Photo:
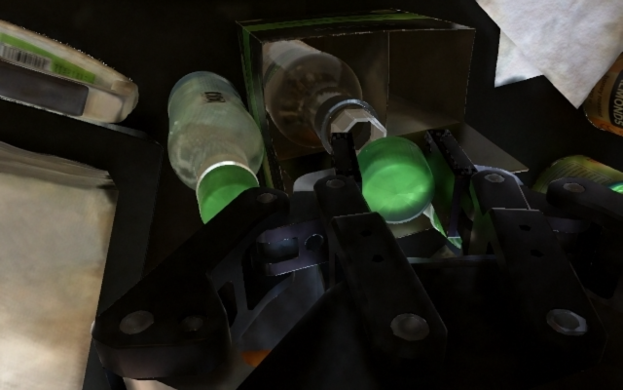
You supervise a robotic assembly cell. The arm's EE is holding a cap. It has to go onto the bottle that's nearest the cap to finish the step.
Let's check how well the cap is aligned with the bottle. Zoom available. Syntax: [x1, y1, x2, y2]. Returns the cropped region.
[320, 100, 450, 230]
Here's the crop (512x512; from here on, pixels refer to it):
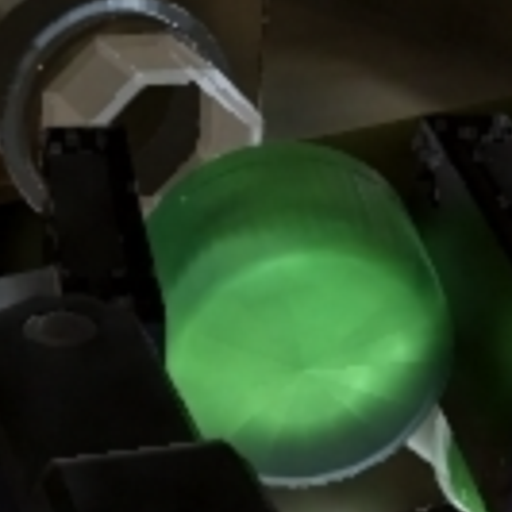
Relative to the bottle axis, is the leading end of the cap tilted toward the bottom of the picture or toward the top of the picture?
Up
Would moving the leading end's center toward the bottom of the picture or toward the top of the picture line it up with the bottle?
Up
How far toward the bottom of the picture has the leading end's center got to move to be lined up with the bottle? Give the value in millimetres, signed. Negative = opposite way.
-2
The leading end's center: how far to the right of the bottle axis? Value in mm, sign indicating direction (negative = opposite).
+1
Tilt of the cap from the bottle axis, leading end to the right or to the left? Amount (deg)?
14° right
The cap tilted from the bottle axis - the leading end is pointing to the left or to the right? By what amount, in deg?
14° right
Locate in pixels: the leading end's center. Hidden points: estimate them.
(272, 270)
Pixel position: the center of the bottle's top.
(171, 163)
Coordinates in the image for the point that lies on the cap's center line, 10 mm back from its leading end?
(290, 327)
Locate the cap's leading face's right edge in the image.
(414, 273)
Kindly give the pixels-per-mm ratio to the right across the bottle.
9.4
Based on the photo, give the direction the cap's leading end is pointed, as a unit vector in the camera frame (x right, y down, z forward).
[-0.02, -0.53, 0.85]
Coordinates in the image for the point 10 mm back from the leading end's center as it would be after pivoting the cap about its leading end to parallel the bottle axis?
(319, 313)
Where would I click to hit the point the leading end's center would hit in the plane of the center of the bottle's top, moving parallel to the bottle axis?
(177, 185)
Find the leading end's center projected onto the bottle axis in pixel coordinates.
(266, 246)
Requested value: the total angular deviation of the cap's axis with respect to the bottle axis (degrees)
16
